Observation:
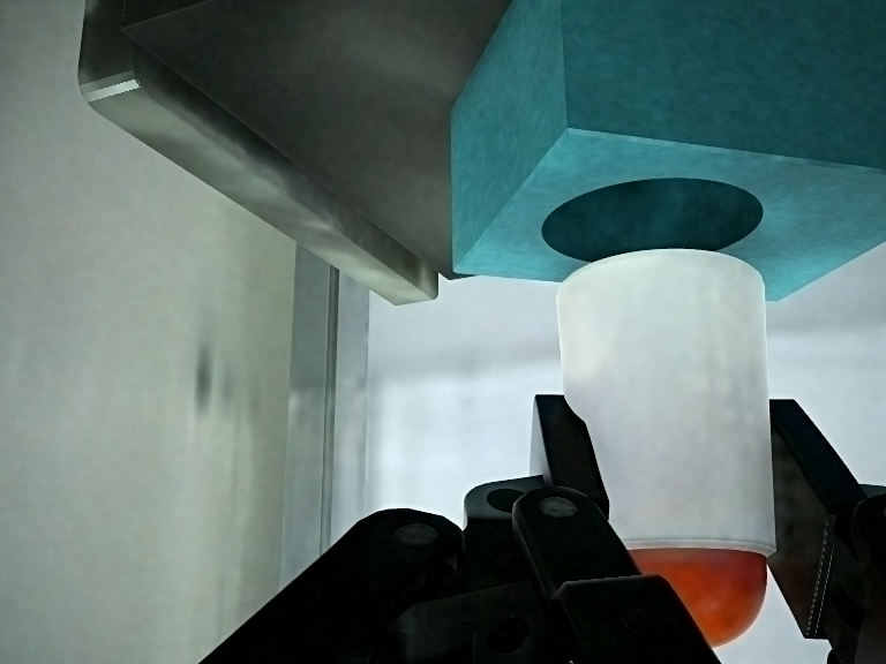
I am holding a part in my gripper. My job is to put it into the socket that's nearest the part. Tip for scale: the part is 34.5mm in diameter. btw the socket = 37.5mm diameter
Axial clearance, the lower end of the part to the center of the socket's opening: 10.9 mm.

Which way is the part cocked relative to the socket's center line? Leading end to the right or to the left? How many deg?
right, 1 deg

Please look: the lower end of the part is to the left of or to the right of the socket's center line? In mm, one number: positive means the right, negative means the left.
0

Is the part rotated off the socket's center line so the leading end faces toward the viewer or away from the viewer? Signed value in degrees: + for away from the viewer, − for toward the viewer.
2

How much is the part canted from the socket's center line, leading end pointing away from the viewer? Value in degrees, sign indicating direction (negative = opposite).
2

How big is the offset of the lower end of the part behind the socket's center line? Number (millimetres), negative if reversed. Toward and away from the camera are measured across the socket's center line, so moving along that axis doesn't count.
1
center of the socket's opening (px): (650, 226)
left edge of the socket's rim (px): (542, 236)
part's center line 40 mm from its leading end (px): (671, 522)
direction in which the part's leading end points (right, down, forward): [0.02, -0.94, 0.33]
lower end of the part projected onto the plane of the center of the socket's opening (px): (653, 227)
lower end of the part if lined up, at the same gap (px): (654, 285)
